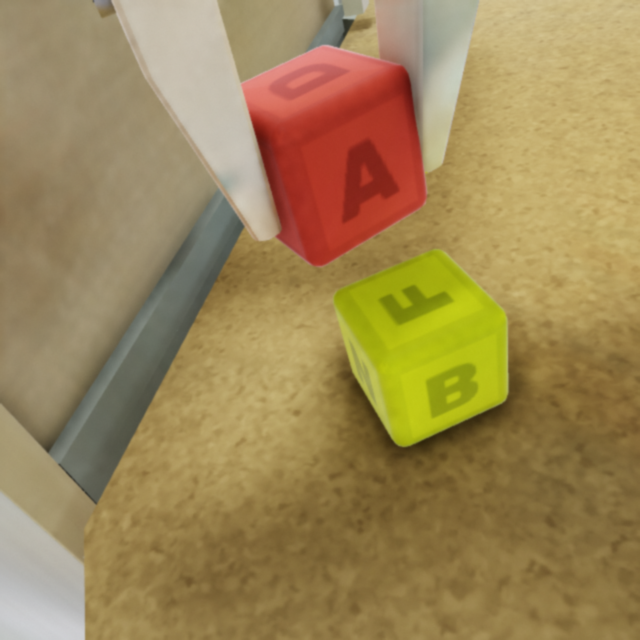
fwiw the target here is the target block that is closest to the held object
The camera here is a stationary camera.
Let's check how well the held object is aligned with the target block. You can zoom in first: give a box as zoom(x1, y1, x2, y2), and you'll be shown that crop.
zoom(190, 0, 580, 390)
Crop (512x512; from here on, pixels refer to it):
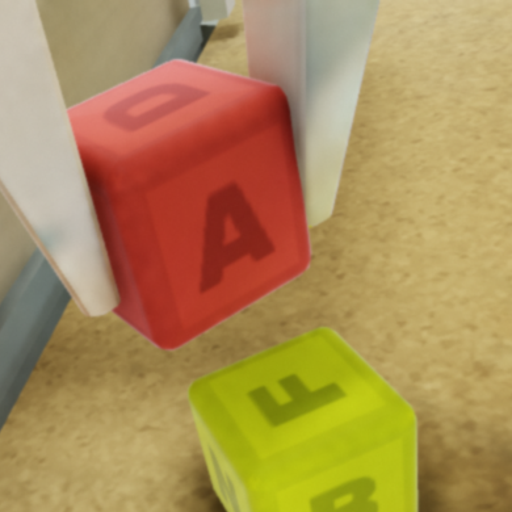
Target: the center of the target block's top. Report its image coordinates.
x=292, y=392
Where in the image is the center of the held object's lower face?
x=193, y=282
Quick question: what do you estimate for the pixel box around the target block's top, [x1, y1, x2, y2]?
[185, 319, 415, 479]
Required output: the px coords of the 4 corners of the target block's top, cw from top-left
x=185, y=379, x=326, y=319, x=415, y=407, x=251, y=479
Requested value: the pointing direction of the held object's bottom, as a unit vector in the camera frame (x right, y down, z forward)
[0.23, 0.72, 0.66]
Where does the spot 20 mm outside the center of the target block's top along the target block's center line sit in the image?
x=278, y=306
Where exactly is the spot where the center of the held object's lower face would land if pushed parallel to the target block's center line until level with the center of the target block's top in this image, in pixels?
x=211, y=357
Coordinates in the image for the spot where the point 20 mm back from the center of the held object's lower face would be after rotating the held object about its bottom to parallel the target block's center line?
x=170, y=186
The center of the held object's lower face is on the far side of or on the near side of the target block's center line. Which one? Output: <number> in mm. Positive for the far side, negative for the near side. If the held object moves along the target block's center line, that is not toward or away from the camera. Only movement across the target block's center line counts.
+15.6
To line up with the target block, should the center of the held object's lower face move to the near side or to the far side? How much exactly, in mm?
15.6 mm to the near side
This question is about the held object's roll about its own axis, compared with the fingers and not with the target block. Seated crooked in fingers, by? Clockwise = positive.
-12°
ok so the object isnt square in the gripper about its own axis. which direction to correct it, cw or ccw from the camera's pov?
cw
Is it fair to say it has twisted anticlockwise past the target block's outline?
Yes
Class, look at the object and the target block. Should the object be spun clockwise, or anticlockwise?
clockwise
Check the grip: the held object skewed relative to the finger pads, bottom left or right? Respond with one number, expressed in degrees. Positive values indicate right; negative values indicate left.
0
